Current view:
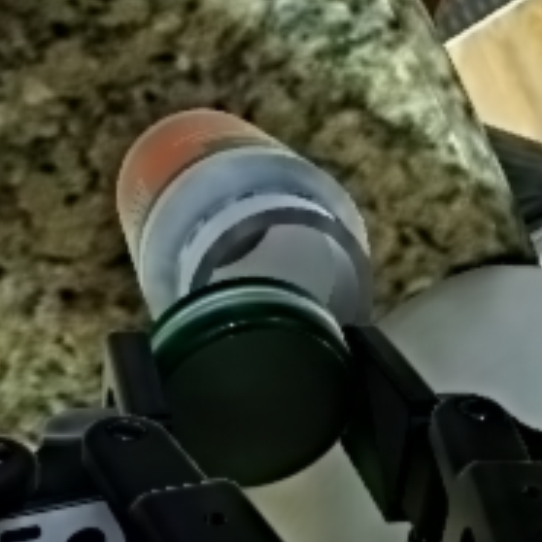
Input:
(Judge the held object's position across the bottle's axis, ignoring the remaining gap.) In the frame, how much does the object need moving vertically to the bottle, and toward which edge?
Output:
10.2 mm, toward the top edge

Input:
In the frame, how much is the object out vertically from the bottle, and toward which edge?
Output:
10.2 mm, toward the bottom edge

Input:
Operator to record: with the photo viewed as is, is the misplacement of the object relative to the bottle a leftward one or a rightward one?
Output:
Leftward

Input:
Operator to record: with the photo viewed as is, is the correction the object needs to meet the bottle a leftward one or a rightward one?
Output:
Rightward

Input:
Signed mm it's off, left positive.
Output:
9.2 mm

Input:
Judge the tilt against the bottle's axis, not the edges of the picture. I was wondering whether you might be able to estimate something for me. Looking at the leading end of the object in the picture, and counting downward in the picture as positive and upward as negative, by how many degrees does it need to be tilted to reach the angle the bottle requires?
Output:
+14°

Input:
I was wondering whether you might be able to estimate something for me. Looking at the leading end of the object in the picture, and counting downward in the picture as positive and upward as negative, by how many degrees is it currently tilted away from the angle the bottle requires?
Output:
-14°
